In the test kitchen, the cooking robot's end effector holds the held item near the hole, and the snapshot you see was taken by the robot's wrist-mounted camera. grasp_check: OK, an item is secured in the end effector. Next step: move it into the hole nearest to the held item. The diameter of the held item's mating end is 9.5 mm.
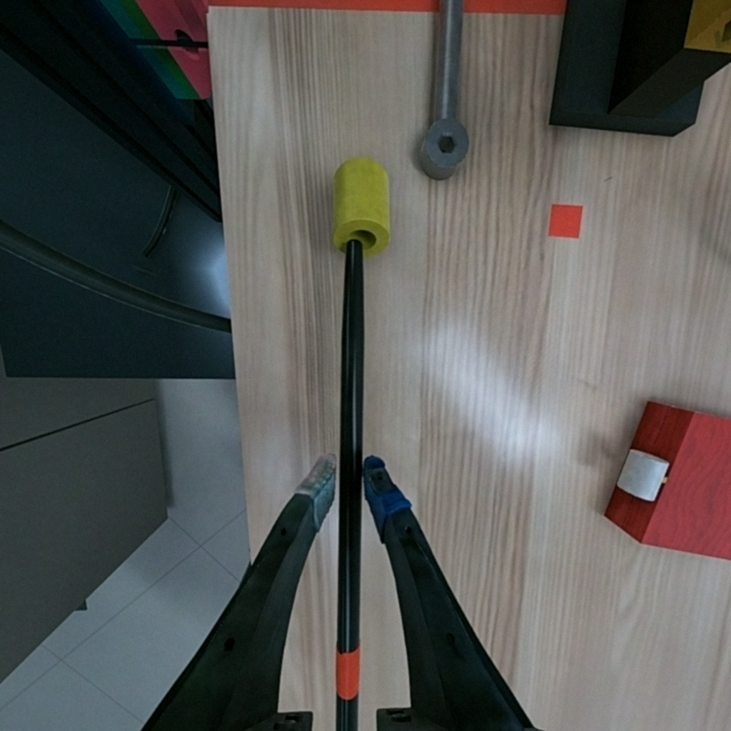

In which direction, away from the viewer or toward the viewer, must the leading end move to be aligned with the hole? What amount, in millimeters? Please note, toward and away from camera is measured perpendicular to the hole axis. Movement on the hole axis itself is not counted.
away, 0.1 mm
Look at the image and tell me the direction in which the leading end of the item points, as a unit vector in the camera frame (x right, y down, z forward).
[0.02, -1.00, -0.03]
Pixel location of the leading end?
[354, 240]
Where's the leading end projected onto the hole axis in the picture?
[361, 241]
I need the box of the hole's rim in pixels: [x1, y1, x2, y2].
[346, 229, 376, 250]
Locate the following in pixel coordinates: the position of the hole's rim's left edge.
[346, 240]
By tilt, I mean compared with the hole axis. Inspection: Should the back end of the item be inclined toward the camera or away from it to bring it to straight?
The back end should be inclined 12° toward the camera.
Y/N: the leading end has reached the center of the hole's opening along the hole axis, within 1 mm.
yes
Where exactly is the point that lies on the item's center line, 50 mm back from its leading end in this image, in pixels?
[352, 346]
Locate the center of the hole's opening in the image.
[361, 240]
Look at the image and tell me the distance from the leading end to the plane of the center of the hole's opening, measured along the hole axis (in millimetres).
0.3 mm
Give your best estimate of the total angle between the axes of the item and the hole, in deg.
12°
